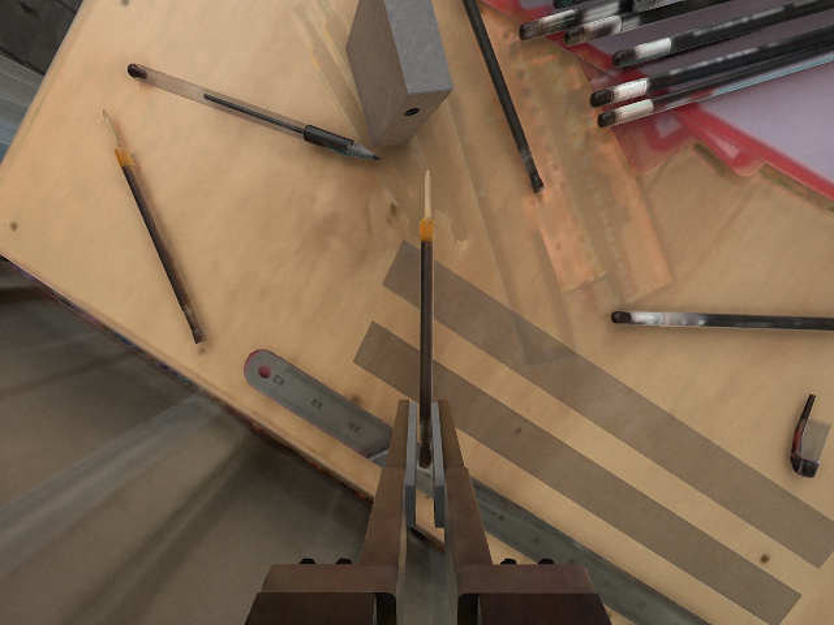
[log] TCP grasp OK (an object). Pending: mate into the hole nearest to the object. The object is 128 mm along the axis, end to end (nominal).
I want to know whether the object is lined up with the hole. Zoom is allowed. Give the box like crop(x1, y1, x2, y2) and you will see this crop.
crop(360, 50, 560, 250)
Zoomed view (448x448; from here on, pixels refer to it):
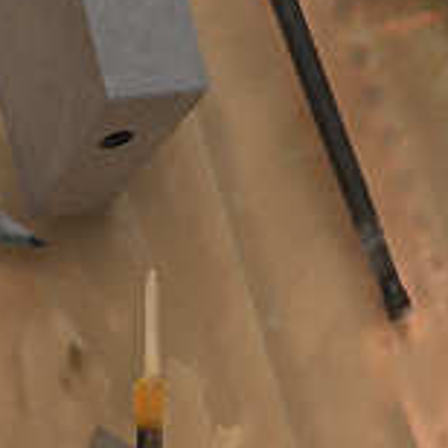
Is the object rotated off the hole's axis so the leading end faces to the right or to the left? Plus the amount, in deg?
16° right
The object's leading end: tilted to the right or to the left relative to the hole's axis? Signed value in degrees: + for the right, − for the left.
16
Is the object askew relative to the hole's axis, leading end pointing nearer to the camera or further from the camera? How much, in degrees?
6° further
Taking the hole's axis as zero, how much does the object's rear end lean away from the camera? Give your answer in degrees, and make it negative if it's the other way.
-6
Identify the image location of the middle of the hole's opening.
[116, 140]
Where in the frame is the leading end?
[151, 270]
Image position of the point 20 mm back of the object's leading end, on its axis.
[151, 377]
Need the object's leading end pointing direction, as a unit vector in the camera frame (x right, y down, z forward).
[0.01, -1.00, -0.05]
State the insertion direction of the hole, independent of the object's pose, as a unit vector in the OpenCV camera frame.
[-0.27, -0.96, -0.12]
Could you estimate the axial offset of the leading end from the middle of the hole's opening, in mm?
24.5
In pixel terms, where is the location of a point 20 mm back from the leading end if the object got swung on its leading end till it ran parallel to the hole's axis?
[179, 374]
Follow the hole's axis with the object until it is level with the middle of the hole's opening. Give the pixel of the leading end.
[117, 139]
